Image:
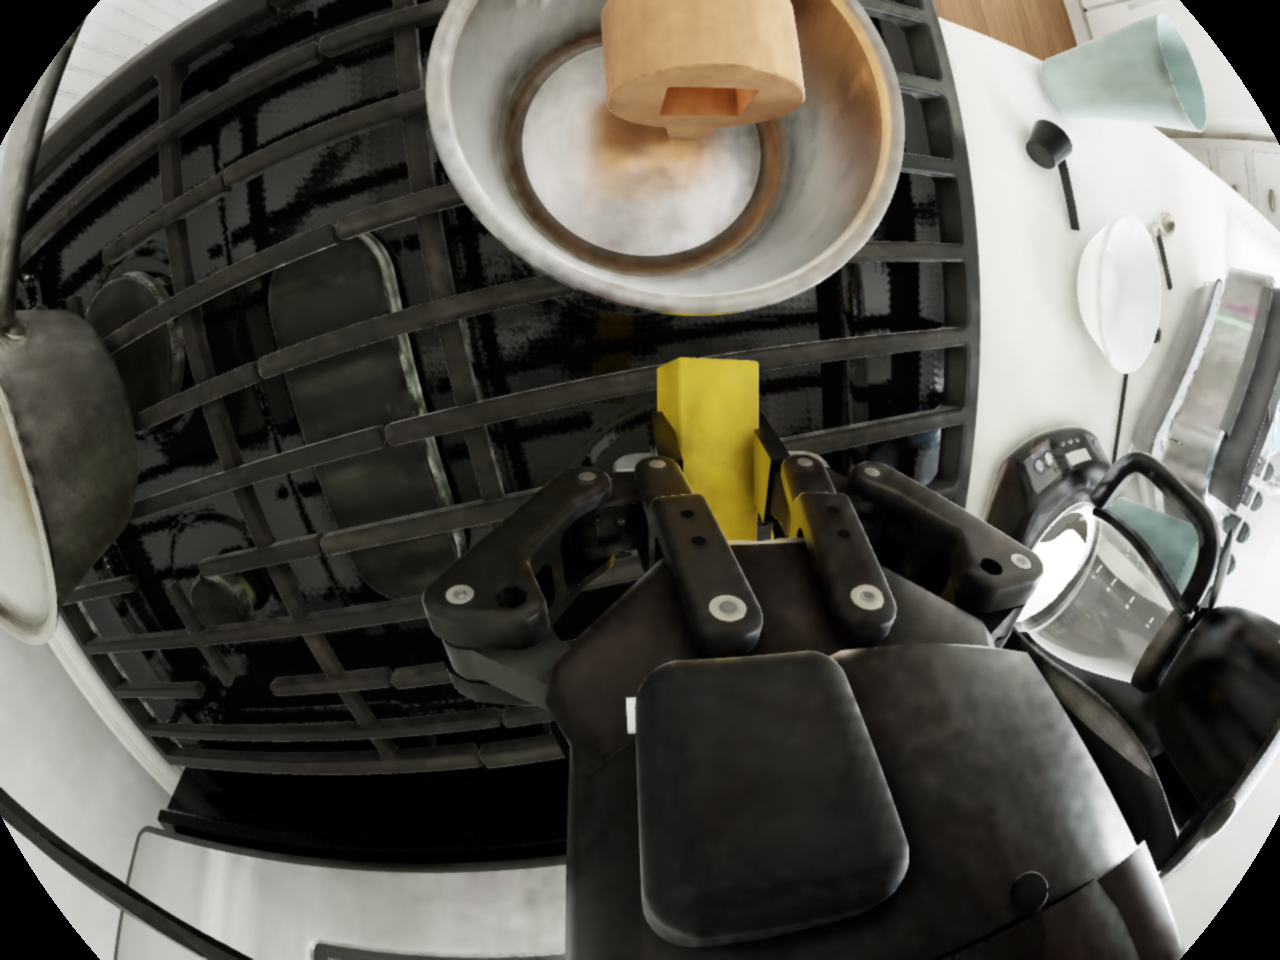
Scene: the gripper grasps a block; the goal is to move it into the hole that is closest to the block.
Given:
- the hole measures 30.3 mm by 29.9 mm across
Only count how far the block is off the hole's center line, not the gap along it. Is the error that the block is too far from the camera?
No

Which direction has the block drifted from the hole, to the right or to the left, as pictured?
It has drifted to the left.

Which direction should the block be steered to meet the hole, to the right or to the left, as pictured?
It should be steered to the right.

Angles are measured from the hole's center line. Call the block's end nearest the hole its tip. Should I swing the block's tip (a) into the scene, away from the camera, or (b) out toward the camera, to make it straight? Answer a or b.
b
